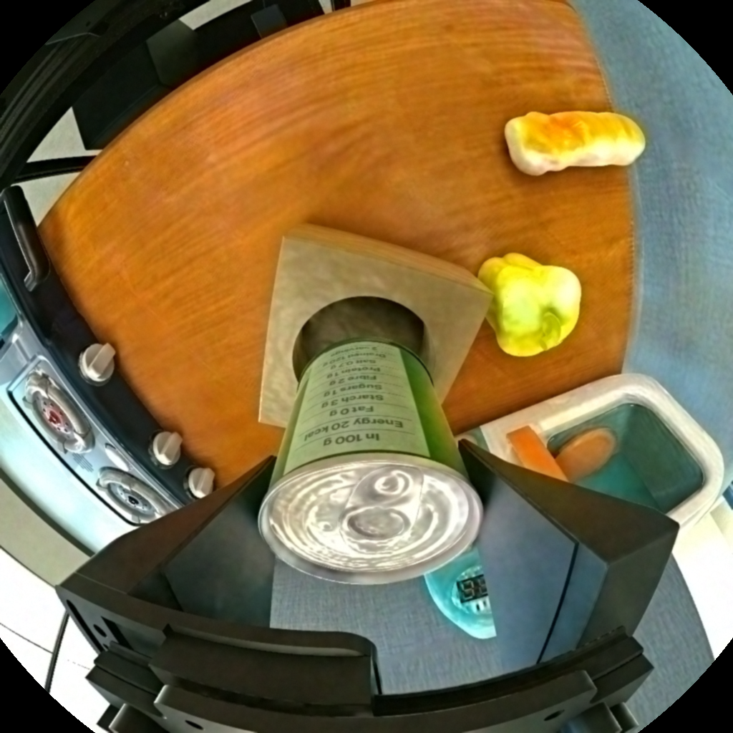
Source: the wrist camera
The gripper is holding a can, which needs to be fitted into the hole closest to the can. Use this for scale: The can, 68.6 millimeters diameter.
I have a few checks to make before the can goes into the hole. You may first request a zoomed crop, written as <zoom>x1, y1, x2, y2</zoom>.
<zoom>110, 230, 510, 630</zoom>
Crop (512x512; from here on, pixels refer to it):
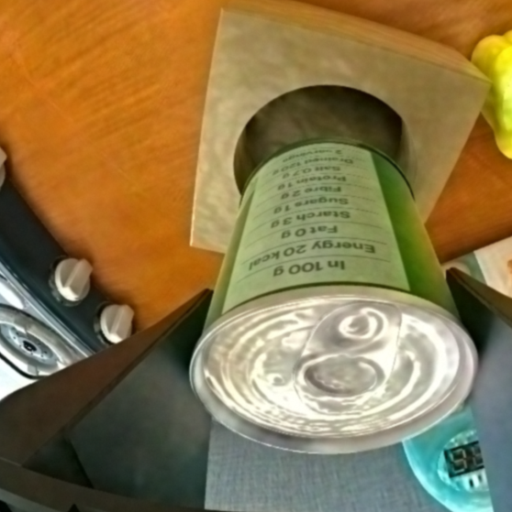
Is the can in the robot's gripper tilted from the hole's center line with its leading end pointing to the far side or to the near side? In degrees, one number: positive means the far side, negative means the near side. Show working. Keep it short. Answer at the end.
Leading end at (327, 218)
50 mm back along its center line: (331, 311)
If it were straight, that would be at (332, 323)
The difference has a component of 11.5 px to the near side
At about 2.01 px/mm, that's 11.5 / 2.01 = 5.7 mm
Its rear end leans asin(5.7 / 50) = 7° that way, so its leading end points to the far side
Final answer: 7
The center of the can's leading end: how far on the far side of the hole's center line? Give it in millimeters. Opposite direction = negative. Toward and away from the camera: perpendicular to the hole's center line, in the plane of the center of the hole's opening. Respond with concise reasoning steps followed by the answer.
Leading end at (327, 218), hole at (325, 172)
Gap along the axis ≈ 6.4 mm
Pushed straight in, it lands at (327, 208)
Its miss has a component of 35.7 px to the far side
Scale that way ≈ 2.1 px/mm
Offset = 35.7 / 2.1 = 17.0 mm
Final answer: 17.0
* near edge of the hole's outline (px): (322, 84)
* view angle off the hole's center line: 33 degrees
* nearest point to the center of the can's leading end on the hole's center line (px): (326, 182)
